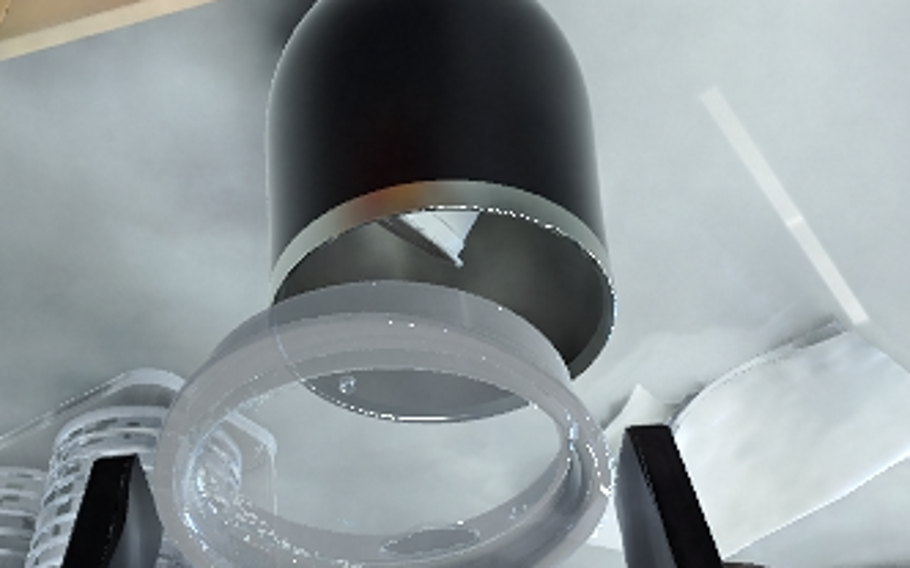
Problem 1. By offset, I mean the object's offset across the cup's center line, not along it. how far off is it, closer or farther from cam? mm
closer, 17.2 mm
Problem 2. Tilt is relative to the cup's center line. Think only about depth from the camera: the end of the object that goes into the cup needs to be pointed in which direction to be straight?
Toward the camera
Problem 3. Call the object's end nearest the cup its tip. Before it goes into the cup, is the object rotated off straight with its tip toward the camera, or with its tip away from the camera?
It's rotated with its tip away from the camera.
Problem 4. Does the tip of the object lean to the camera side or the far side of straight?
It leans to the far side, by 8°.
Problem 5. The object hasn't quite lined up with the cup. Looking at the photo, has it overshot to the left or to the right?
It has overshot to the left.
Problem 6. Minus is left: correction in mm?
12.4 mm
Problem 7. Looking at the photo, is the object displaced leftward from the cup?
Yes
